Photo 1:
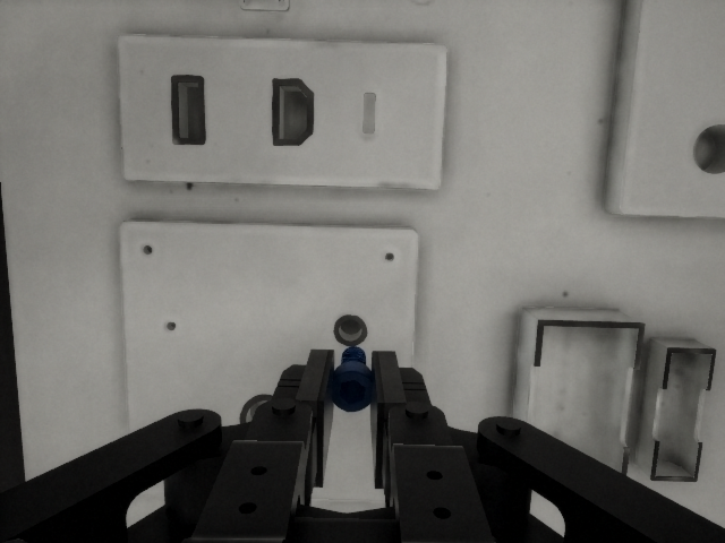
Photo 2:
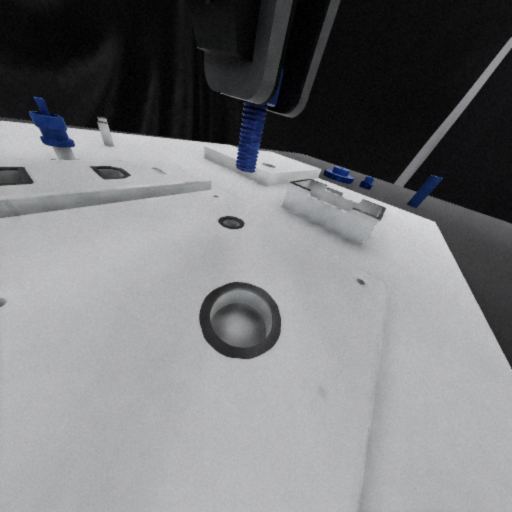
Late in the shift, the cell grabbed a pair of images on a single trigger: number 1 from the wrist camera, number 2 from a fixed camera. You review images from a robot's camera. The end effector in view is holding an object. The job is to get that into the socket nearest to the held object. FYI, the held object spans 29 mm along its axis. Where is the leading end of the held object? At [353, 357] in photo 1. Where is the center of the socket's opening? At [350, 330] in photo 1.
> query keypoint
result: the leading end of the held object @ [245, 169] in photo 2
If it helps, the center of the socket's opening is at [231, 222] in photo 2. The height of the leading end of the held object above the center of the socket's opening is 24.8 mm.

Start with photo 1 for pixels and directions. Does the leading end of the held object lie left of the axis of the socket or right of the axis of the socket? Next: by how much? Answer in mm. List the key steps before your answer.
Leading end at [353, 357], socket at [350, 330]
Gap along the axis ≈ 24.8 mm
Pushed straight in, it lands at [354, 336]
Its miss has a component of 4.9 px right
Scale that way ≈ 2.61 px/mm
Offset = 4.9 / 2.61 = 1.9 mm
So: right, 1.9 mm
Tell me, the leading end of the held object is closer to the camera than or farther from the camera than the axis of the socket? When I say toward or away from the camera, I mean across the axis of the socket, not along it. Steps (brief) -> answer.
Photo 1: leading end at [353, 357], socket at [350, 330]
Photo 2: leading end at [245, 169], socket at [231, 222]
Let g be the gap along the axis, d the offset away from photo 1's camera, and s the offset to the right in photo 1
s ≈ 1.9 mm
In photo 1 it looks 8.7 mm out along the axis: 0.28 g + 0.96 d - 0.02 s = 8.7
In photo 2 it looks 21.7 mm out along the axis: 0.88 g - 0.34 d + 0.34 s = 21.7
Solving: g = 24.7 mm, d = 1.9 mm
So: farther
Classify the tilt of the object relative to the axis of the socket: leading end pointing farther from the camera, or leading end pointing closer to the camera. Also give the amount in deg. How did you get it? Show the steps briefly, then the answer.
If it were straight, the object would be seen about 19° from end-on
It's seen about 20° from end-on
Its tail end leans 20 - 19 = 1° farther from the camera, so its leading end points closer to the camera
So: closer, 1 deg
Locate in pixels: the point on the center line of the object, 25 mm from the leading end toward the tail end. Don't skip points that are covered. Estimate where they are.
[352, 387]
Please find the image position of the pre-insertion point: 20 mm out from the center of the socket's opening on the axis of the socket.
[348, 346]
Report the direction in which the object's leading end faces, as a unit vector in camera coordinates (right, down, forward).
[0.00, -0.19, 0.98]
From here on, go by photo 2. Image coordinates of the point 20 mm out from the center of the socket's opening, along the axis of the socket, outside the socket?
[237, 180]
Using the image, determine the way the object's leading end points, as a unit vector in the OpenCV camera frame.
[-0.22, 0.74, 0.64]
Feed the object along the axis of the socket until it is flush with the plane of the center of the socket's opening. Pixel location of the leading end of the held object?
[237, 223]
